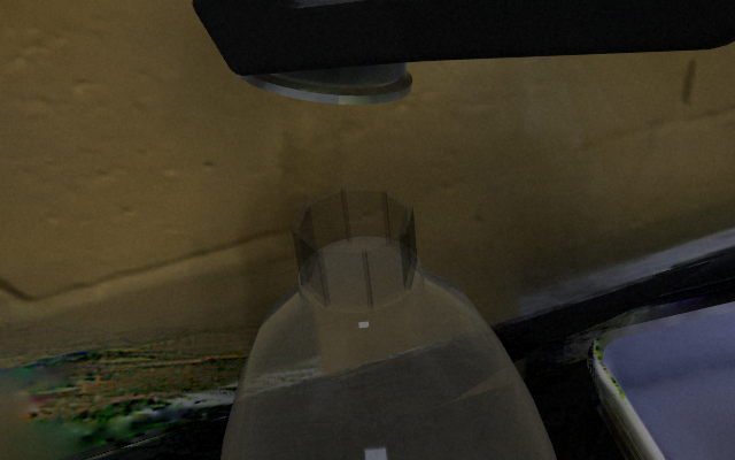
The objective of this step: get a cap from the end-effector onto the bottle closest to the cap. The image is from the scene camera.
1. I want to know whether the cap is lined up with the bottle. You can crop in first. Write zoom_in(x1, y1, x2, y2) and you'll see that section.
zoom_in(190, 0, 610, 420)
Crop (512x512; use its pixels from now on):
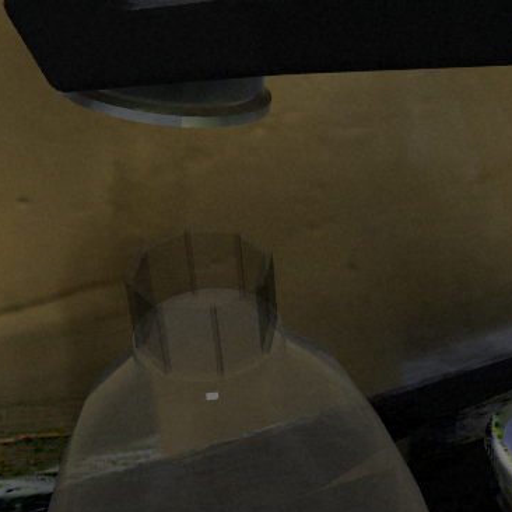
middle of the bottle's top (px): (198, 266)
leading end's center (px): (162, 91)
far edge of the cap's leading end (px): (156, 63)
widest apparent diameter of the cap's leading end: 219 px
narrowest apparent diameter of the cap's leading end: 61 px
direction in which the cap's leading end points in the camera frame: [-0.13, 0.89, 0.43]
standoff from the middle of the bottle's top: 33.6 mm
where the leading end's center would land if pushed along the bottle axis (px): (187, 276)
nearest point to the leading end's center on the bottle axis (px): (175, 82)

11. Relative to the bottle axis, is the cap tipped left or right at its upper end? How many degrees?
right, 14°

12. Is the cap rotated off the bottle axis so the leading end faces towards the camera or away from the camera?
towards

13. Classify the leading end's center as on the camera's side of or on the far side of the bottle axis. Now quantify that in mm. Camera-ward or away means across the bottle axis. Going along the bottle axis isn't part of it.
camera's side, 2.7 mm

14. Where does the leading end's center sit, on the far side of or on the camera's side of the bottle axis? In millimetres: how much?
camera's side, 2.7 mm
